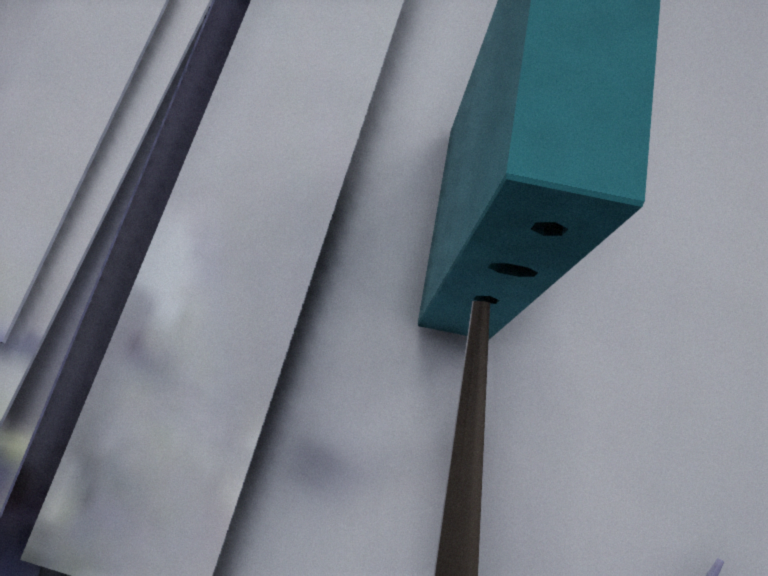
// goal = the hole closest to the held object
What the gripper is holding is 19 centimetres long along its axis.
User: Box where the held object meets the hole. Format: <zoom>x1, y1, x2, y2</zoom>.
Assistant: <zoom>320, 170, 670, 520</zoom>
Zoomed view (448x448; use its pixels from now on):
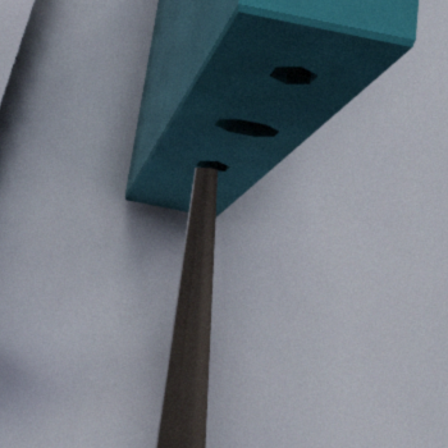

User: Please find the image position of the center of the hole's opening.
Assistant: (246, 128)

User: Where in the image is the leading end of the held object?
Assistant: (206, 168)

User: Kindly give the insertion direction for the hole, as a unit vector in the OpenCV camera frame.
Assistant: [0.18, -0.94, 0.28]

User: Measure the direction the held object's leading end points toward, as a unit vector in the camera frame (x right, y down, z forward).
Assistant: [0.10, -0.99, 0.08]

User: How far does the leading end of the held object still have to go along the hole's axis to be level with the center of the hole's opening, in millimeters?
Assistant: 6.5 mm

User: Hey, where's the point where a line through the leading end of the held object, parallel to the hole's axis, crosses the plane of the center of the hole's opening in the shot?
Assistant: (214, 111)

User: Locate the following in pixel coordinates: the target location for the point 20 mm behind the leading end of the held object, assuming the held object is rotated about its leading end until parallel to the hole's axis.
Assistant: (178, 360)

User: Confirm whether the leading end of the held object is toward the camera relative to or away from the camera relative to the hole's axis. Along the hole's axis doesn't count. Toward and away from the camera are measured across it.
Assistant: Toward

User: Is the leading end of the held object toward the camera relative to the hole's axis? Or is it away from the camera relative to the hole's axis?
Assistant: Toward

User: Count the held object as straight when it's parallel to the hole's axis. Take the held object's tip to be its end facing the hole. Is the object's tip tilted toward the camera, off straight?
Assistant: Yes.

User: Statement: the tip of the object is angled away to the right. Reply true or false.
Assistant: false
